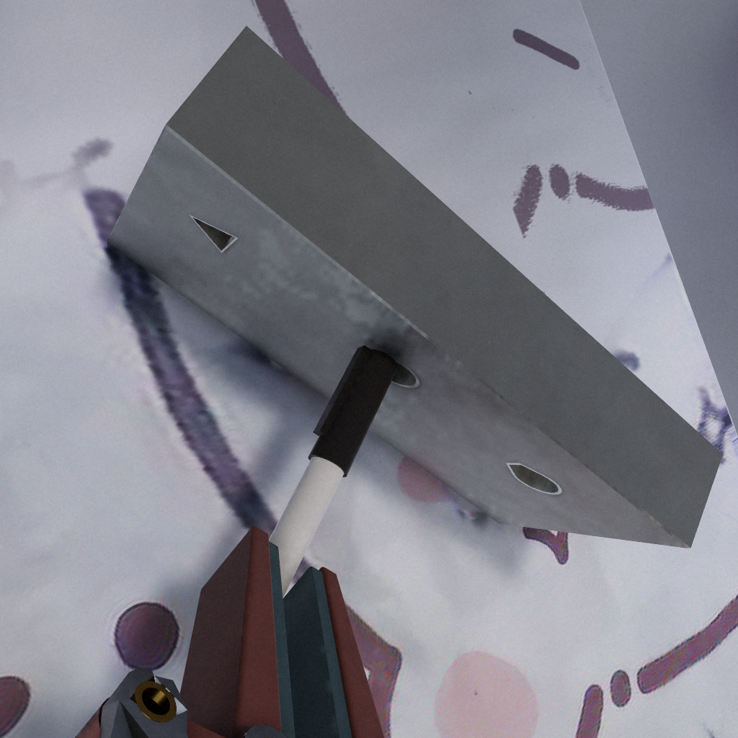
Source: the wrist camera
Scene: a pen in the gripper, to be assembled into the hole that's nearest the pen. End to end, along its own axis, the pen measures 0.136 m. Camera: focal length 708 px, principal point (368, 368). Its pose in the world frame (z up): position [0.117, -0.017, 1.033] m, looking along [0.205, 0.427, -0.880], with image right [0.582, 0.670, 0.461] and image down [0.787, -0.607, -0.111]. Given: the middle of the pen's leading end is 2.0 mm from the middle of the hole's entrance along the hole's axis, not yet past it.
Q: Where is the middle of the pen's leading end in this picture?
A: (379, 356)
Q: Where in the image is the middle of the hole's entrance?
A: (390, 369)
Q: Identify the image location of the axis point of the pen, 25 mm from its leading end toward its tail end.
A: (339, 433)
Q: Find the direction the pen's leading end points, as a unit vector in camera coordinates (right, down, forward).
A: [0.41, -0.81, 0.43]
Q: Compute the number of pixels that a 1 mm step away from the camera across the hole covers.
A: 1.3
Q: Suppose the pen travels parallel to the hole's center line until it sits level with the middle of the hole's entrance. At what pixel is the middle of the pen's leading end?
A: (382, 350)
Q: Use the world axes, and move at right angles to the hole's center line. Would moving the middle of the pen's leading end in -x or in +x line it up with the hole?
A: +x
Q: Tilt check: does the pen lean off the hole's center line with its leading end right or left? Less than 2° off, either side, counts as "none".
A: left
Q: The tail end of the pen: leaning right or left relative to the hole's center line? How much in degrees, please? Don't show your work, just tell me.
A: 3° right
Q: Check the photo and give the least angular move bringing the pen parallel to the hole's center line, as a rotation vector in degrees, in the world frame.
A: [5, 2, -1]
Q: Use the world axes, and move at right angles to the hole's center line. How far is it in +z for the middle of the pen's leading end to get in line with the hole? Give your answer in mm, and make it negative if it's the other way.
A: -7
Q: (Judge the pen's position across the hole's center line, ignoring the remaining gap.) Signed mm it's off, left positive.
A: 4 mm
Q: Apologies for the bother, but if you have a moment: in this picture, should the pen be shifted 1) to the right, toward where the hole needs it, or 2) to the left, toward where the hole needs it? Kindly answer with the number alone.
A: 1
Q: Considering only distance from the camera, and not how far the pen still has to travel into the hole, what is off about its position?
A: It is too close to the camera
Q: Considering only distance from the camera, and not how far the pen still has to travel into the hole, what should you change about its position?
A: Move it farther from the camera
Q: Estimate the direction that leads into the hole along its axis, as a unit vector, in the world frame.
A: [-0.30, 0.95, 0.00]
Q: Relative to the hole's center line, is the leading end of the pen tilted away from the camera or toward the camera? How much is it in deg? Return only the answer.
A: 5° away
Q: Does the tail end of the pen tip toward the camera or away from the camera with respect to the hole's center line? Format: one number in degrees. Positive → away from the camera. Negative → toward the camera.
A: -5
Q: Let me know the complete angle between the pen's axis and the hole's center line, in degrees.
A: 6
